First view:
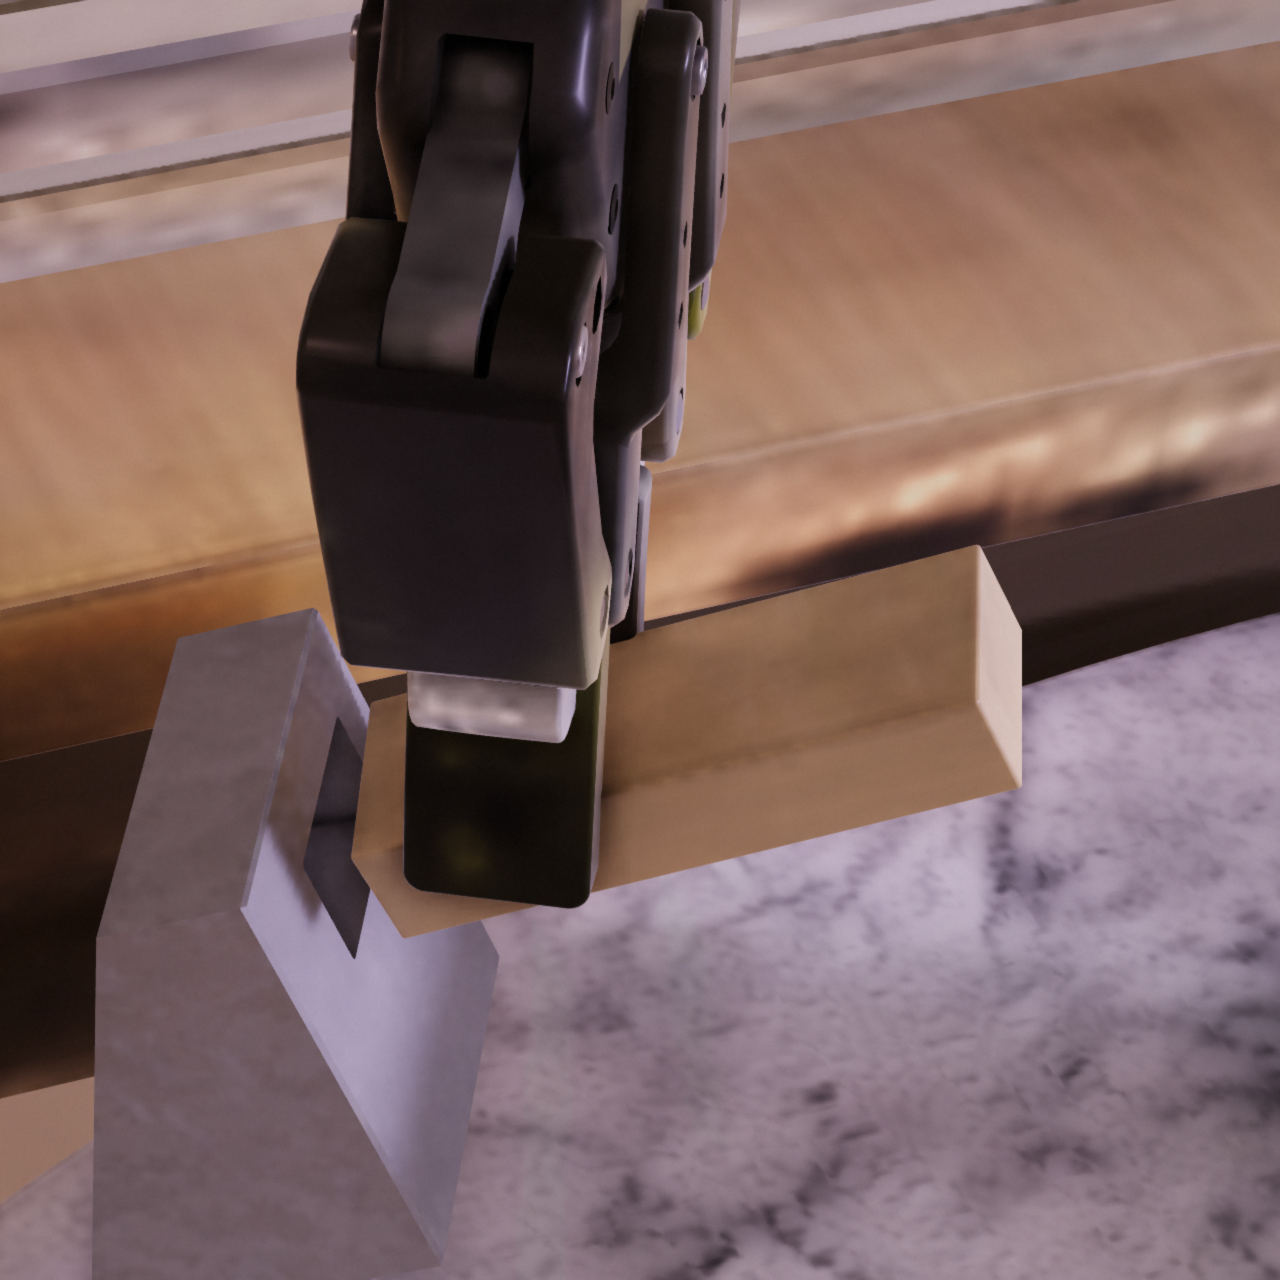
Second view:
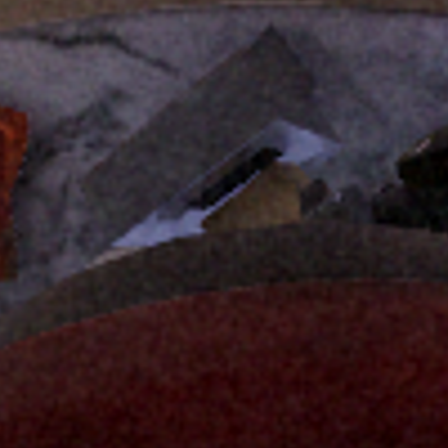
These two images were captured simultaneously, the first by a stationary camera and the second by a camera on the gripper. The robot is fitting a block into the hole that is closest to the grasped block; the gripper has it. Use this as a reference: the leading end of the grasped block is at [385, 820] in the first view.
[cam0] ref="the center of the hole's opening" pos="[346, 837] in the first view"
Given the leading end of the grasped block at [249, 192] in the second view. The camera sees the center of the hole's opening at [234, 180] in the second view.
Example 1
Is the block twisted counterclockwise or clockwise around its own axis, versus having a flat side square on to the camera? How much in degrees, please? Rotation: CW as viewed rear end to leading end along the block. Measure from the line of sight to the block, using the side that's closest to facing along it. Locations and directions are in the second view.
counterclockwise, 21°
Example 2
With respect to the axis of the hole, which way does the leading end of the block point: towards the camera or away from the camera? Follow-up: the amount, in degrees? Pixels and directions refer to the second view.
away, 2°
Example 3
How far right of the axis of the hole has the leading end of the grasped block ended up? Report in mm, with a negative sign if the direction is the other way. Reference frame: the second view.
1.6
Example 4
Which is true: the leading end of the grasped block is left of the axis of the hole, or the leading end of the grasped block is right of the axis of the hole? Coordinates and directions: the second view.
right
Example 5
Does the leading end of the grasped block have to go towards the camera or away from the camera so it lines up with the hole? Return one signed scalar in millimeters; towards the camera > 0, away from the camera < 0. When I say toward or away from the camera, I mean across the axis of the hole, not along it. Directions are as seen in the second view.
-0.4
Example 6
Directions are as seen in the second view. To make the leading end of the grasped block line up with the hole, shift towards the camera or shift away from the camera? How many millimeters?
away, 0.4 mm
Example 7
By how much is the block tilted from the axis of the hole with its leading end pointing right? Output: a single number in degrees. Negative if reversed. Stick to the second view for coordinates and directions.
-1
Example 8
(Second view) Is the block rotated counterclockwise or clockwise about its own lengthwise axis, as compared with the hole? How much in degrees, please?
counterclockwise, 5°
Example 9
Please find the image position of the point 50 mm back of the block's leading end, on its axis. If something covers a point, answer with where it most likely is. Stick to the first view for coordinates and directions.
[788, 718]
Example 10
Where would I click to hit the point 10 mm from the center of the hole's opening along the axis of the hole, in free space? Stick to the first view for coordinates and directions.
[425, 820]
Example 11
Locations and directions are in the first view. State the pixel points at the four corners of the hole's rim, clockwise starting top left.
[337, 714], [387, 809], [354, 961], [302, 865]
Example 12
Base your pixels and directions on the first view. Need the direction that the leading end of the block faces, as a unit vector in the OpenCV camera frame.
[-0.92, 0.24, 0.30]
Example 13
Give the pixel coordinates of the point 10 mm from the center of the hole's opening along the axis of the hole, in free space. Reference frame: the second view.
[254, 214]
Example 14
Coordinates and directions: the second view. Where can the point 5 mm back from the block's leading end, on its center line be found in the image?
[260, 209]
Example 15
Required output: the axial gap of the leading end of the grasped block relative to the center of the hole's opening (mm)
4.7 mm
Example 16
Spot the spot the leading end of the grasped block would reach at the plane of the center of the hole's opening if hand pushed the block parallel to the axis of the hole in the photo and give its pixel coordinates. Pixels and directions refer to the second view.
[240, 176]
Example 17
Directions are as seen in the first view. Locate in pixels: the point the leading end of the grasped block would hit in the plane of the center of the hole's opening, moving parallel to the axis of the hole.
[348, 828]
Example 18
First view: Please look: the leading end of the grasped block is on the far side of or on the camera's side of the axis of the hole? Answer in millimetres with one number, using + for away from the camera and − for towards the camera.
1.4
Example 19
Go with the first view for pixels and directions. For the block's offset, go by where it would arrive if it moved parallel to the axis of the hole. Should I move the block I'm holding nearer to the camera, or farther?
I should move it nearer.
